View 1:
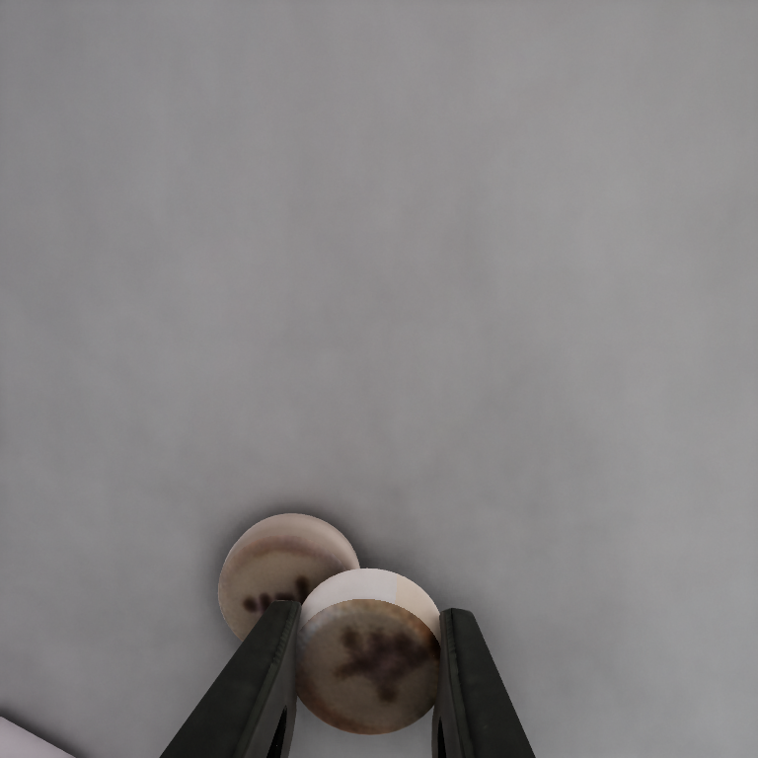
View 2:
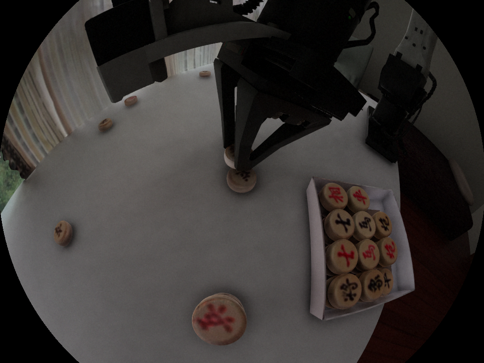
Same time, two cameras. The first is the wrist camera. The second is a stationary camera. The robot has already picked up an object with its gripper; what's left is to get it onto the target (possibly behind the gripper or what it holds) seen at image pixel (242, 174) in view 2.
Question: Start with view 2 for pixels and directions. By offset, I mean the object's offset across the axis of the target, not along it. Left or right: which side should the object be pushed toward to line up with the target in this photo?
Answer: right

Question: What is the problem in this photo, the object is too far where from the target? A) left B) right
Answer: A

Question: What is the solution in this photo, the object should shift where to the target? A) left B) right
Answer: B

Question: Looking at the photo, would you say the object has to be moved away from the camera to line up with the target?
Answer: No
